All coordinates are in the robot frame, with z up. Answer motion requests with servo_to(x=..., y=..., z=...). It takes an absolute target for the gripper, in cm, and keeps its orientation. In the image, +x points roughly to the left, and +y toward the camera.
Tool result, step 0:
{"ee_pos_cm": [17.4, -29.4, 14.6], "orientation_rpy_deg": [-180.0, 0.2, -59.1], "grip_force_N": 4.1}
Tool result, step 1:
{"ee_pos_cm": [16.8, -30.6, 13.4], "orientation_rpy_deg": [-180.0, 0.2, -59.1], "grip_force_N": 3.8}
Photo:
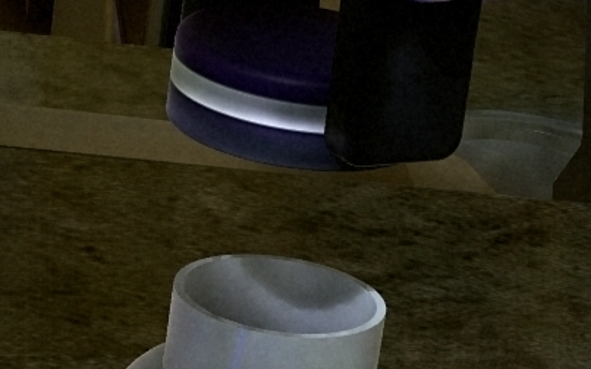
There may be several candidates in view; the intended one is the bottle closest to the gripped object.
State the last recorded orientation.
[-180.0, 0.2, -59.1]
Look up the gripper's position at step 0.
[17.4, -29.4, 14.6]
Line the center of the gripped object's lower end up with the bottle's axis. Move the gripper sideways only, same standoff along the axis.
servo_to(x=16.6, y=-30.7, z=13.4)
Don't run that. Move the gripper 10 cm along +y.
servo_to(x=16.8, y=-20.6, z=13.4)
